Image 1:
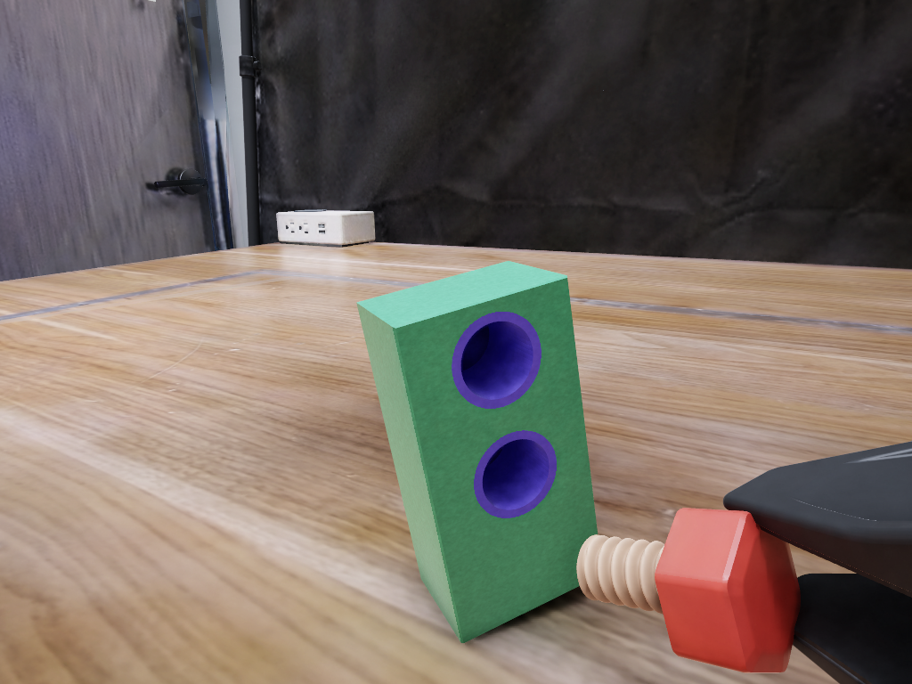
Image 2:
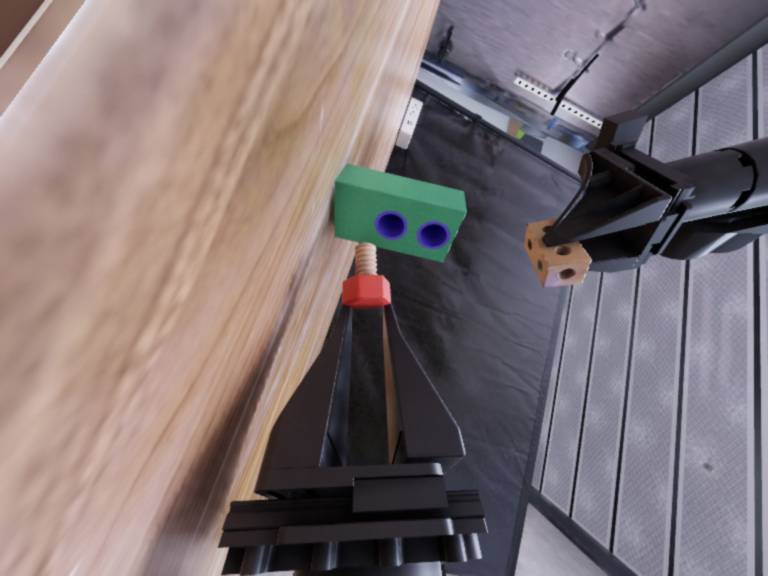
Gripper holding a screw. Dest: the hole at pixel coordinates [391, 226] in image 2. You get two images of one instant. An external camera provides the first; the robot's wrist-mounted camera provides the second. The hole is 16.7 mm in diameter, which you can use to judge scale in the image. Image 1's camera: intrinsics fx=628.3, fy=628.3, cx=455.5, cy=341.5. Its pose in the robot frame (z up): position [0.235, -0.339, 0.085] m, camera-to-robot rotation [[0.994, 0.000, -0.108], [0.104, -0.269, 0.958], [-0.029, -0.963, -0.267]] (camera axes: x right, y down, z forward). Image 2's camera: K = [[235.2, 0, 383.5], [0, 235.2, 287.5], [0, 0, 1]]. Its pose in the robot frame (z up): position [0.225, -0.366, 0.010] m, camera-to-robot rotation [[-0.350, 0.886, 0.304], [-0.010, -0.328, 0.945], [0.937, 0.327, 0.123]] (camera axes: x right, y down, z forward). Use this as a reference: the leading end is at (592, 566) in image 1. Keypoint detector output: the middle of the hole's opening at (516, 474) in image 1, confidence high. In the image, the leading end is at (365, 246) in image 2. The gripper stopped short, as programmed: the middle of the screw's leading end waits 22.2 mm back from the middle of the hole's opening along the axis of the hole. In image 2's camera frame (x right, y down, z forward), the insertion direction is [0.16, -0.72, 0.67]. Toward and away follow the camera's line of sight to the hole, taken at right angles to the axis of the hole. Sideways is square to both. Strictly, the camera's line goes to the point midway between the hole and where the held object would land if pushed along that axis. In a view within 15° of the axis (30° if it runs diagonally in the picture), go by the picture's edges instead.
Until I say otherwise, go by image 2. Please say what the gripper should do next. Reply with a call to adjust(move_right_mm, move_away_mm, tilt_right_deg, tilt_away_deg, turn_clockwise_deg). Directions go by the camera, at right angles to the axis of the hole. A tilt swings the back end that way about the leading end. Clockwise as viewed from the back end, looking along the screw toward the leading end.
adjust(10.9, -4.1, -18, -22, 0)
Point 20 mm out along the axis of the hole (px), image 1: (567, 518)
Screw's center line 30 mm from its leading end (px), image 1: (744, 589)
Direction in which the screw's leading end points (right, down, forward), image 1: [-0.65, 0.14, 0.74]
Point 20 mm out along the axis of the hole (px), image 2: (386, 245)
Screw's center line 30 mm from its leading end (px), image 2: (366, 296)
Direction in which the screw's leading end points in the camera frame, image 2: [-0.05, -0.95, 0.31]
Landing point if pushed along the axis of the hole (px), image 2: (373, 225)
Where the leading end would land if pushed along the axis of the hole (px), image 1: (534, 513)

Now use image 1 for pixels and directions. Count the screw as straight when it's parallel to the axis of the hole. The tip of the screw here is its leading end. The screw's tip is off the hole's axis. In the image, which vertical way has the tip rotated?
Down

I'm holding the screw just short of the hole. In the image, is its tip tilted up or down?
Down
